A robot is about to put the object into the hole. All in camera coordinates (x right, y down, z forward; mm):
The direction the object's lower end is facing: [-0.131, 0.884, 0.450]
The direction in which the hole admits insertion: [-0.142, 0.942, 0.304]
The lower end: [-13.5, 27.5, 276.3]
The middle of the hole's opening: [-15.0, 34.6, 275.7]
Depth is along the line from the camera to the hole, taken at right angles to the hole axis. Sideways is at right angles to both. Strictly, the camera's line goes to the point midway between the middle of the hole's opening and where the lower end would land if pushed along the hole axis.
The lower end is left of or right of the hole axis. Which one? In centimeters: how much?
0.0 cm
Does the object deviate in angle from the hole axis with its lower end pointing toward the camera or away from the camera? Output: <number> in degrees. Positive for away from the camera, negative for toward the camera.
9
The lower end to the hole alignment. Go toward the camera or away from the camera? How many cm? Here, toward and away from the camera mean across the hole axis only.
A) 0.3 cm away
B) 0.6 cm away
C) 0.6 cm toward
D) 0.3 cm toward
D
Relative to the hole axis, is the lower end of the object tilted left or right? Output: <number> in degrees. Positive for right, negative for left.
0
